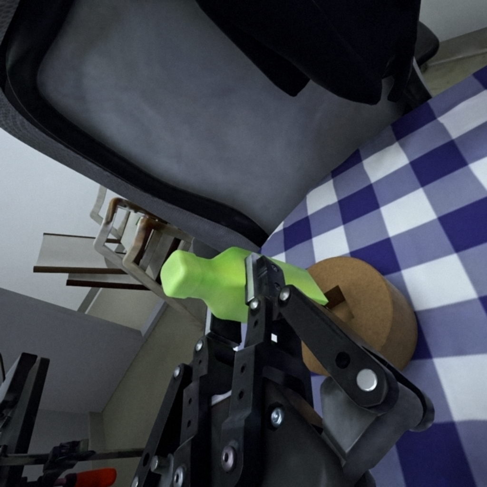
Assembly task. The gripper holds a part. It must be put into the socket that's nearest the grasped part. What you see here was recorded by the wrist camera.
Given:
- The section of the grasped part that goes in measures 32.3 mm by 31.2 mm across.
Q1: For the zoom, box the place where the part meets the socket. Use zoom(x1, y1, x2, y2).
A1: zoom(180, 160, 430, 410)
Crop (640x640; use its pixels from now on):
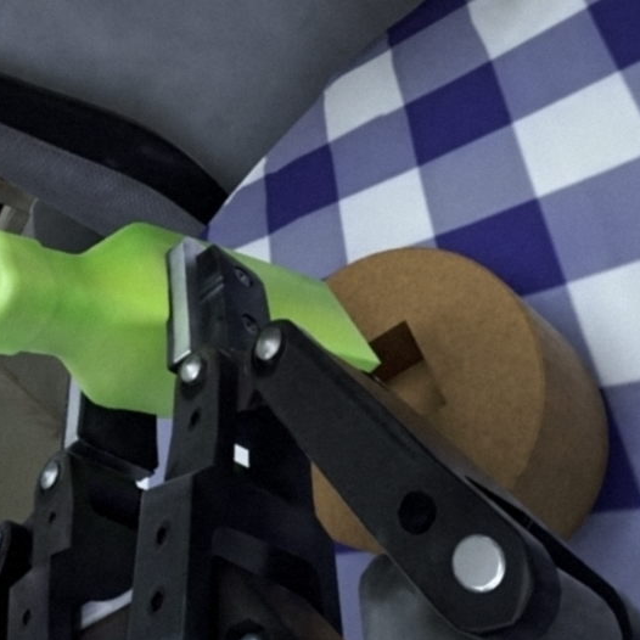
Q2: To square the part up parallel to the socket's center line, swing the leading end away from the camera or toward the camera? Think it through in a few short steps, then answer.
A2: Leading end at [318, 354]
50 mm back along its center line: [210, 334]
If it were straight, that would be at [210, 291]
The difference has a component of 17.8 px toward the camera
At about 2.54 px/mm, that's 17.8 / 2.54 = 7.0 mm
Its rear end leans asin(7.0 / 50) = 8° that way, so its leading end points away from the camera
Answer: Toward
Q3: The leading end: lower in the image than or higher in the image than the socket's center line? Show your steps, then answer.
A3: Leading end at [318, 354], socket at [381, 385]
Gap along the axis ≈ 36.0 mm
Pushed straight in, it lands at [381, 391]
Its miss has a component of 5.5 px down in the image
Scale that way ≈ 3.0 px/mm
Offset = 5.5 / 3.0 = 1.8 mm
Answer: Lower
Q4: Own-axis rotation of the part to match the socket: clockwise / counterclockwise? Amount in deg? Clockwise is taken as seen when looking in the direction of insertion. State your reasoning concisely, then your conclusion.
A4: Across its leading end, its midline runs from [284, 385] to [354, 322]
Matched to the socket, that would run from [282, 380] to [357, 327]
So it's rolled about 6° counterclockwise
Answer: 6° clockwise
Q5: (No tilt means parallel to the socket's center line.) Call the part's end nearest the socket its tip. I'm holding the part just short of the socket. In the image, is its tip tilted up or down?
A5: Up
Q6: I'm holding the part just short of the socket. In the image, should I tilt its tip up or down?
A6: Down
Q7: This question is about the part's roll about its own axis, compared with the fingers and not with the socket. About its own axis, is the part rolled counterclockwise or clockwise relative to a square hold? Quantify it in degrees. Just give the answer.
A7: 7° counterclockwise
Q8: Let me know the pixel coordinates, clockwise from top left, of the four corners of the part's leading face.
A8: [262, 347], [328, 285], [383, 364], [308, 426]
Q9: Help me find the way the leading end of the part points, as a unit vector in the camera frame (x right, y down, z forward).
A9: [0.70, 0.24, 0.67]
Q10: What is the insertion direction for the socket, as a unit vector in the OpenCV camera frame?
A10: [0.70, 0.45, 0.56]
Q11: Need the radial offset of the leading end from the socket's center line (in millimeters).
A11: 2.0
